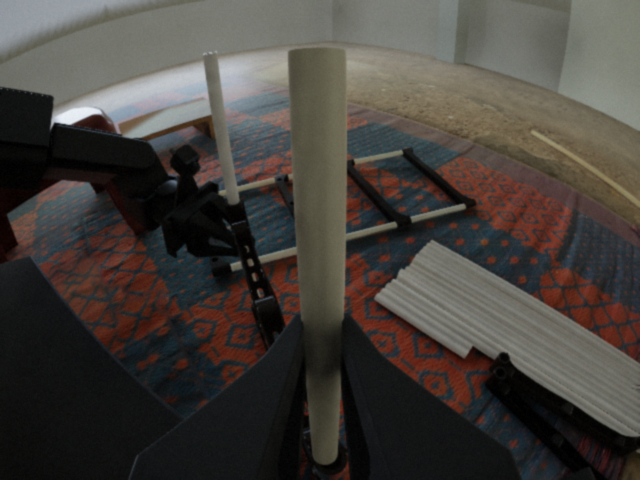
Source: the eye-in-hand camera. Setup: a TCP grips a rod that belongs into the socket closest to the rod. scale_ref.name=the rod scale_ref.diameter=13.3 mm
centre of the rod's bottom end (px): [324, 454]
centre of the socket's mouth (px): [330, 459]
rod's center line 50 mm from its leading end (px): [324, 406]
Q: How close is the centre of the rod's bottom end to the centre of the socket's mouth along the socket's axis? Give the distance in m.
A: Can't tell exactly from nearly end-on: about 0.0000 to 0.0200 m. A side view would settle it.
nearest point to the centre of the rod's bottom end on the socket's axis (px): [330, 454]
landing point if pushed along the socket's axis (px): [325, 458]
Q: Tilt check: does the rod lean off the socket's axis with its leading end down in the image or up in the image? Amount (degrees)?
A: down, 13°
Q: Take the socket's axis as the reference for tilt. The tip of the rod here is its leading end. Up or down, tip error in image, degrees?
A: Down 13°
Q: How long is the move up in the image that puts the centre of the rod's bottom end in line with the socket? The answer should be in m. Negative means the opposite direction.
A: -0.0005
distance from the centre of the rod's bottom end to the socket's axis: 0.0032 m
